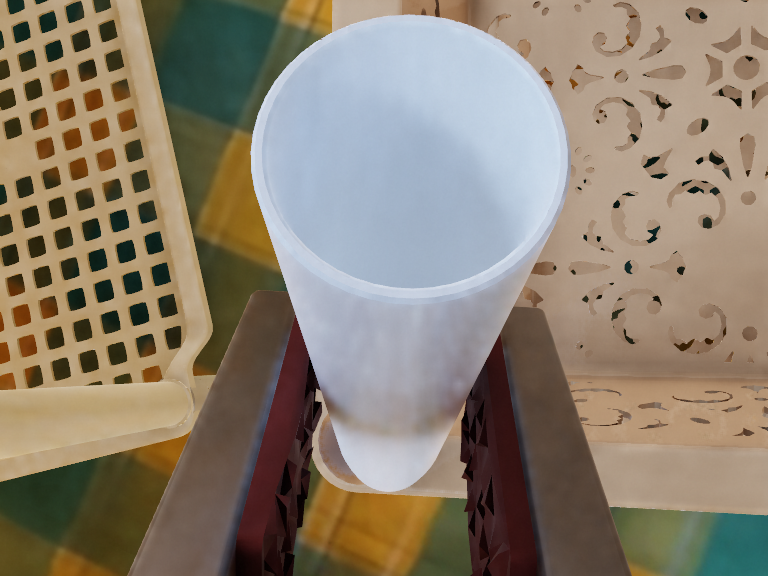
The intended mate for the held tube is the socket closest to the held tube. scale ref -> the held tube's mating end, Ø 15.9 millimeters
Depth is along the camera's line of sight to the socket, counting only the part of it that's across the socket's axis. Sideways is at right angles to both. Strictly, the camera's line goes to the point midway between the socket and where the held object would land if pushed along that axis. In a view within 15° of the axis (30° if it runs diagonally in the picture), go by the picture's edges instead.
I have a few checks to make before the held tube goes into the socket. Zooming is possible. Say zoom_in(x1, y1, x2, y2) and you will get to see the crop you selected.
zoom_in(160, 186, 550, 576)
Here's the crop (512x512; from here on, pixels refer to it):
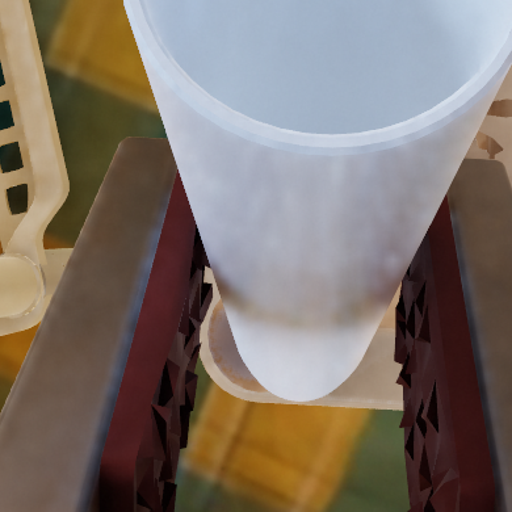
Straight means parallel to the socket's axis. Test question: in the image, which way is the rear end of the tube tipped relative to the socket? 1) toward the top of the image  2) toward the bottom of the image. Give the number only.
1
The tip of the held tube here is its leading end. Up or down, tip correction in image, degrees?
Up 8°
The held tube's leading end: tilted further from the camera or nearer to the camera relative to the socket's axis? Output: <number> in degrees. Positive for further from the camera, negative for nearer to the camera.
20
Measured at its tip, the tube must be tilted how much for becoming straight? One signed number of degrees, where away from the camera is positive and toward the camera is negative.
-20°
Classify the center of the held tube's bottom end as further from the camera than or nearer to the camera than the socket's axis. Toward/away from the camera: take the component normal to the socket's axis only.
Nearer
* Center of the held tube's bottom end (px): [300, 346]
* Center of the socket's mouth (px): [260, 335]
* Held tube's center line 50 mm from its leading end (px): [305, 275]
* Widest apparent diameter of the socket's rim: 113 px
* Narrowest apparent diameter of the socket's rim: 106 px
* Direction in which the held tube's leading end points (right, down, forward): [-0.01, 0.31, 0.95]
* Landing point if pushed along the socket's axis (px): [313, 340]
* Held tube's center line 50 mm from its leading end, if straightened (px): [171, 403]
